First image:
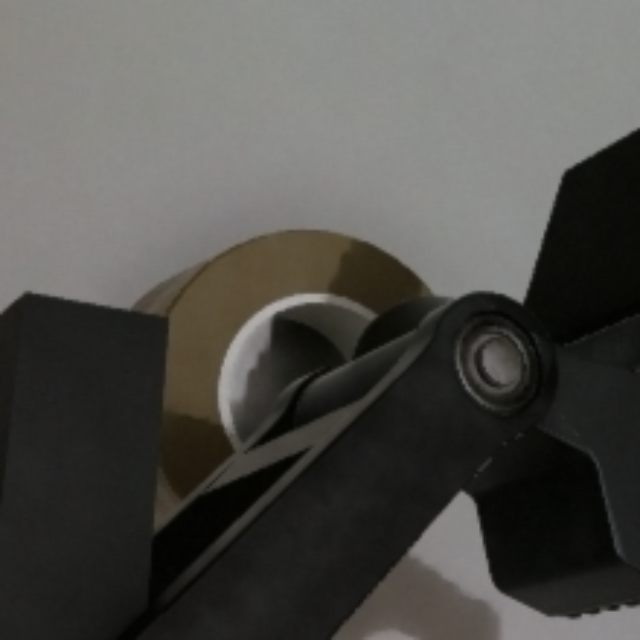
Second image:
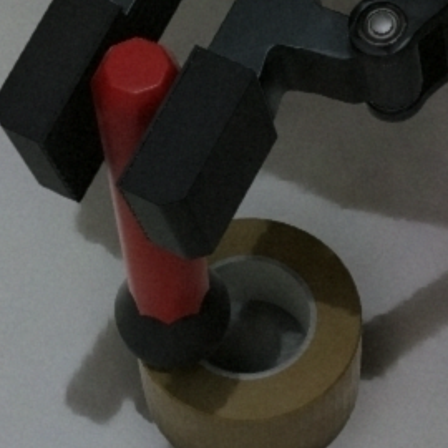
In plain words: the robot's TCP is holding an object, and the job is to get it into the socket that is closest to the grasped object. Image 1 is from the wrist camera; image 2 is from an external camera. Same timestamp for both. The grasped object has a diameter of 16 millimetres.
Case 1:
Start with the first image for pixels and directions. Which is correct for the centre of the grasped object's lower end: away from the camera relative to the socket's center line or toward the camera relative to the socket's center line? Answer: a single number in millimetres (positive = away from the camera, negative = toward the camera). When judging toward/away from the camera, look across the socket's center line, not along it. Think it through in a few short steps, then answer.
The first image: leading end at [425, 379], socket at [321, 394]
The second image: leading end at [173, 317], socket at [246, 316]
Let g be the gap along the axis, d the offset away from the first image's camera, and s the offset downward in the first image
s ≈ 0.5 mm
In the first image it looks 10.0 mm out along the axis: 0.38 g + 0.93 d = 10.0
In the second image it looks 0.6 mm out along the axis: 0.45 g - 0.06 d + 0.89 s = 0.6
Solving: g = 1.7 mm, d = 10.1 mm
So: 10.1
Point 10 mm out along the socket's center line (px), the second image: [244, 282]
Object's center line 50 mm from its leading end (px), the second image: [143, 115]
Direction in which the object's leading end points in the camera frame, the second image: [0.07, 0.41, 0.91]
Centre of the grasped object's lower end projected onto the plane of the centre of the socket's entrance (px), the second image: [174, 322]
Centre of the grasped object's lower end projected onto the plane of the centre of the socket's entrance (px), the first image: [418, 381]
